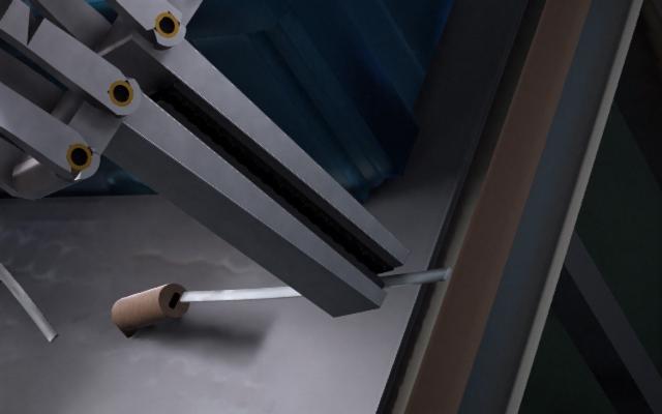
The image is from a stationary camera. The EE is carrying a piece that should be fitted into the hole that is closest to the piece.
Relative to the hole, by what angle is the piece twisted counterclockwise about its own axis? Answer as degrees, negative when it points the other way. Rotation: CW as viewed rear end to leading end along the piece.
-1
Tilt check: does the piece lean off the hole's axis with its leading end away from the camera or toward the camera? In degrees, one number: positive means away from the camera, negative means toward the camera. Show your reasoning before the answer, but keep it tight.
Leading end at (183, 297)
50 mm back along its center line: (279, 288)
If it were straight, that would be at (262, 274)
The difference has a component of 13.0 px away from the camera
At about 3.28 px/mm, that's 13.0 / 3.28 = 4.0 mm
Its rear end leans asin(4.0 / 50) = 5° that way, so its leading end points toward the camera
Final answer: -5
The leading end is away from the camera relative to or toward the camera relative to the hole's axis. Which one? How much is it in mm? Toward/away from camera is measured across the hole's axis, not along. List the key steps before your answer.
Leading end at (183, 297), hole at (174, 300)
Gap along the axis ≈ 2.6 mm
Pushed straight in, it lands at (179, 298)
Its miss has a component of 5.6 px away from the camera
Scale that way ≈ 3.1 px/mm
Offset = 5.6 / 3.1 = 1.8 mm
Final answer: 1.8 mm away
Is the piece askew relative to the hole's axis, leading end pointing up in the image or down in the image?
up
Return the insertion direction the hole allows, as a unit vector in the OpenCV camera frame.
[-0.49, 0.17, 0.85]
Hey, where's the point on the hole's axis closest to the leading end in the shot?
(178, 299)
